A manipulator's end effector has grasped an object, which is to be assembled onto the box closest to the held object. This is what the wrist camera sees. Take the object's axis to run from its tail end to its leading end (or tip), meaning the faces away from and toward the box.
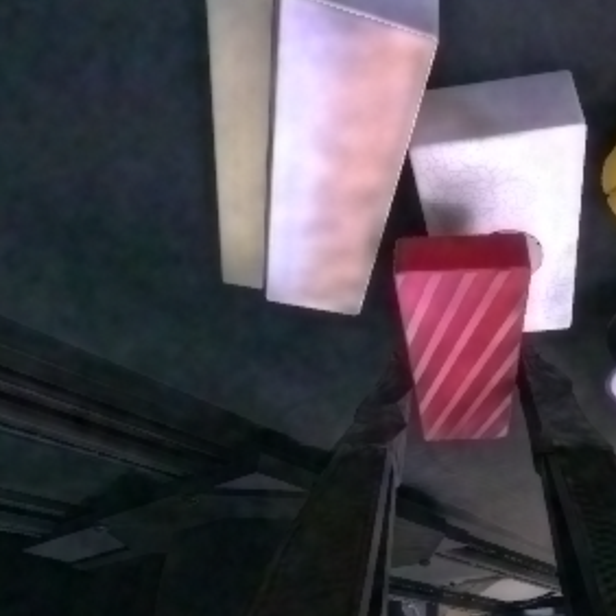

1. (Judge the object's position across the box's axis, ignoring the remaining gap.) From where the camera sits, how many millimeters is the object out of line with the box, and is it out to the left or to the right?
12 mm, to the left
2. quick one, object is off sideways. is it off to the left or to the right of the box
to the left
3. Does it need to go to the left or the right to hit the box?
right
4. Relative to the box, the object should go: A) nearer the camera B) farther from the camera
A
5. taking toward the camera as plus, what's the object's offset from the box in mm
-10 mm
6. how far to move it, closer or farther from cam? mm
closer, 10 mm
